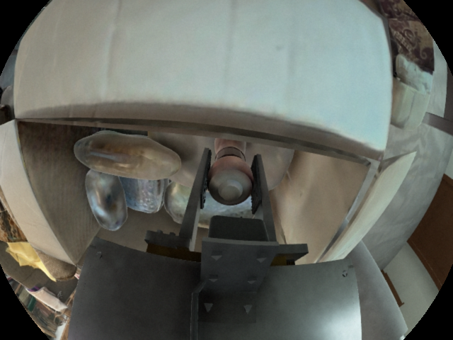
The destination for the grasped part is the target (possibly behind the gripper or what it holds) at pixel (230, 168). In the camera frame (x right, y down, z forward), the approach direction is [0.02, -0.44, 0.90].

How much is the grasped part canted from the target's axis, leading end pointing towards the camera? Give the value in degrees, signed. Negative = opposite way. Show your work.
Leading end at (230,174)
30 mm back along its center line: (230,193)
If it were straight, that would be at (230,192)
The difference has a component of 0.6 px further from the camera
At about 1.06 px/mm, that's 0.6 / 1.06 = 0.6 mm
Its tail end leans asin(0.6 / 30) = 1° that way, so its leading end points nearer to the camera
Answer: +1
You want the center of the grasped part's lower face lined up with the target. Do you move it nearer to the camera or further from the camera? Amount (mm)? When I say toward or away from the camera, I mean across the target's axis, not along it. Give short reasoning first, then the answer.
Leading end at (230,174), target at (230,168)
Gap along the axis ≈ 23.8 mm
Pushed straight on, it lands at (230,164)
Its miss has a component of 4.4 px nearer to the camera
Scale that way ≈ 0.85 px/mm
Offset = 4.4 / 0.85 = 5.2 mm
Answer: Further, 5.2 mm
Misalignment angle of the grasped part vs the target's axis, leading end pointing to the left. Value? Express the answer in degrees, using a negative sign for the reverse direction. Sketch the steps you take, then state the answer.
Leading end at (230,174)
30 mm back along its center line: (230,193)
If it were straight, that would be at (230,192)
The difference has a component of 0.4 px to the right
At about 1.29 px/mm, that's 0.4 / 1.29 = 0.3 mm
Its tail end leans asin(0.3 / 30) = 1° that way, so its leading end points to the left
Answer: +1
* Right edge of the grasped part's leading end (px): (251,174)
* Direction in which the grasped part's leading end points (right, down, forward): [0.01, -0.46, 0.89]
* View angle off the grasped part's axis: 29°
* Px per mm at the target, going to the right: 0.9
